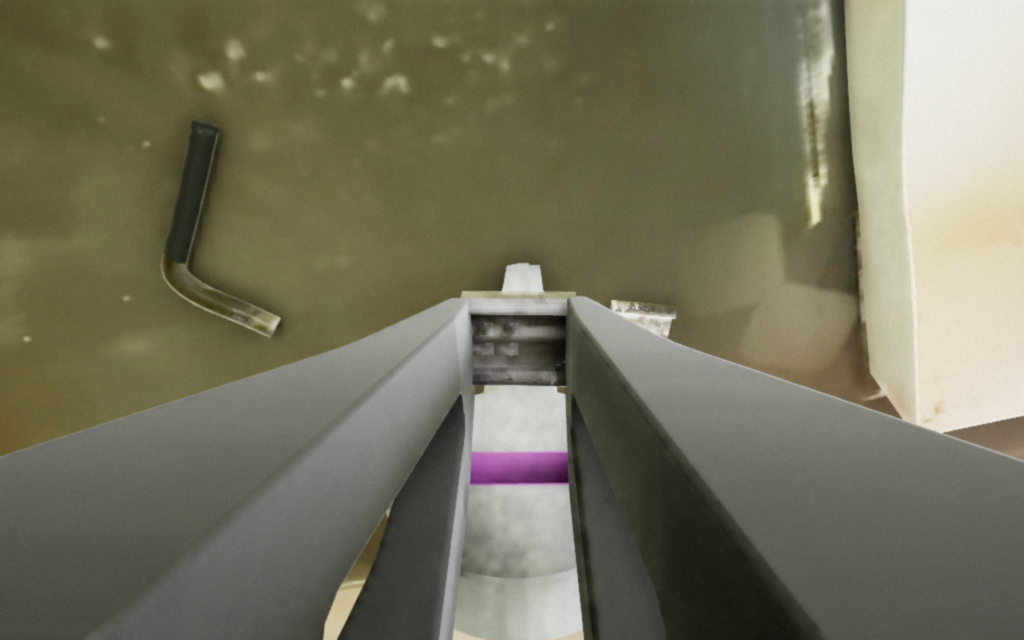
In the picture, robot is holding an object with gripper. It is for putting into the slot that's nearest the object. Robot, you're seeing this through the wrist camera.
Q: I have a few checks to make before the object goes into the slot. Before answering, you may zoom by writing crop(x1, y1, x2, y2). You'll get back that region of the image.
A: crop(360, 230, 660, 530)
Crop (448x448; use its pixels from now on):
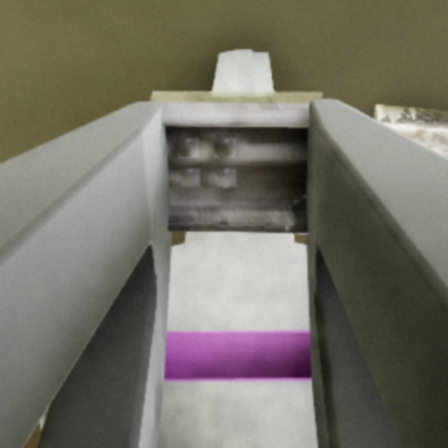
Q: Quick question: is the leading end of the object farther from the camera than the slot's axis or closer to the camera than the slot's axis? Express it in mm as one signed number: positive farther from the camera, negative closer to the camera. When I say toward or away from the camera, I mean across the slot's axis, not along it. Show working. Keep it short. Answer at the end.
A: Leading end at (239, 225), slot at (236, 355)
Gap along the axis ≈ 14.3 mm
Pushed straight in, it lands at (242, 339)
Its miss has a component of 15.8 px farther from the camera
Scale that way ≈ 6.91 px/mm
Offset = 15.8 / 6.91 = 2.3 mm
So: 2.3
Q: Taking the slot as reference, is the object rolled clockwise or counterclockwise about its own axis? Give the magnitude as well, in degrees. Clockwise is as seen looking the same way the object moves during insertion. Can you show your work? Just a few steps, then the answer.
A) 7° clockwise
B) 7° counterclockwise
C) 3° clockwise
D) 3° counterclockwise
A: Across its leading end, its midline runs from (159, 223) to (320, 226)
Matched to the slot, that would run from (158, 225) to (320, 224)
So it's rolled about 3° clockwise
So: C
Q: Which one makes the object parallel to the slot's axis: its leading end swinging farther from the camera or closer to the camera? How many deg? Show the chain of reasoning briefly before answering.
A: If it were straight, the object would be seen about 54° from end-on
It's seen about 54° from end-on
Its tail end leans 54 - 54 = 0°
So: 0°
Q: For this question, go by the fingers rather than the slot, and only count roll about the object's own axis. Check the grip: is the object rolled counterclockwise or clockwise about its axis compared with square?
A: clockwise
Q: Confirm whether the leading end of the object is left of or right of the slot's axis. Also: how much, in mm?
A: 0.7 mm right
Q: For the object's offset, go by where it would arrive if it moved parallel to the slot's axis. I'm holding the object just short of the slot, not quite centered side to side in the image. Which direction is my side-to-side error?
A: Rightward.
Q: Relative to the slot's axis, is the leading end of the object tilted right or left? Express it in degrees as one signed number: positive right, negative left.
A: 0
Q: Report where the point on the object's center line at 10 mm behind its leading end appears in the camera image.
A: (236, 133)
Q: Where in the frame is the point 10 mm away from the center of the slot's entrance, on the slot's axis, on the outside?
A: (233, 276)
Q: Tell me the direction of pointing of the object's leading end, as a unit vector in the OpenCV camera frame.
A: [0.03, 0.86, 0.51]
